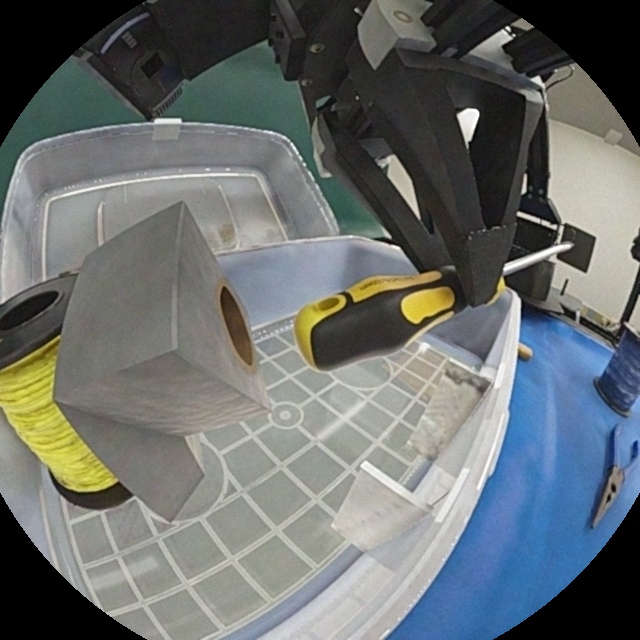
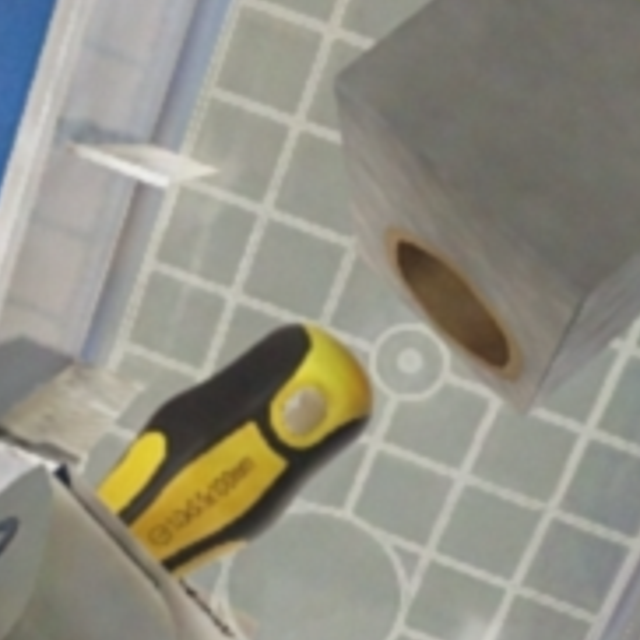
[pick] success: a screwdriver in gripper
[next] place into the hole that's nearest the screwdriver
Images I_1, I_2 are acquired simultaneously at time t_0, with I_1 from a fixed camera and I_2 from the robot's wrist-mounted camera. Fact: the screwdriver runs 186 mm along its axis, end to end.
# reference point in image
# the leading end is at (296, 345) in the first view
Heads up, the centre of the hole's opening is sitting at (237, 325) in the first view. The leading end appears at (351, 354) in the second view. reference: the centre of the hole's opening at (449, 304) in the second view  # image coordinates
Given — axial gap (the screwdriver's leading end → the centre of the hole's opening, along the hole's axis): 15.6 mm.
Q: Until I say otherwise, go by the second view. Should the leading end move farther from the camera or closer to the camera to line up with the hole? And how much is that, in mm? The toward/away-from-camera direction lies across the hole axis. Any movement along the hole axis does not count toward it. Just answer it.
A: 13 mm closer
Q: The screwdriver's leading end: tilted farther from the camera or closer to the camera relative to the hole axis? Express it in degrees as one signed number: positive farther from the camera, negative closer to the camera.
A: 0
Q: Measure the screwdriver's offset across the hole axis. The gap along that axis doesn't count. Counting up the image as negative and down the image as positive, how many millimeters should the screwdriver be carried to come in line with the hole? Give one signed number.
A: +4 mm
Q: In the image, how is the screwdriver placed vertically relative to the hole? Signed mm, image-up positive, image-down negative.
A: +4 mm
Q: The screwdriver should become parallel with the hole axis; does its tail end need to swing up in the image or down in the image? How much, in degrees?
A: 0 degrees
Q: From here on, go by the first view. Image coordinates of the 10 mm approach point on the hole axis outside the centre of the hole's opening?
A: (266, 315)
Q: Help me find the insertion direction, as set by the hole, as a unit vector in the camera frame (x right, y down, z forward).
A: [-0.94, 0.33, -0.09]
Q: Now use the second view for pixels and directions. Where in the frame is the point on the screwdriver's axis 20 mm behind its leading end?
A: (264, 425)
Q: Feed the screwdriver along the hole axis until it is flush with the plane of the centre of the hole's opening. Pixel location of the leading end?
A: (416, 299)
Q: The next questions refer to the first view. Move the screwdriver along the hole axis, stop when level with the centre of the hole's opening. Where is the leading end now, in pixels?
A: (253, 360)
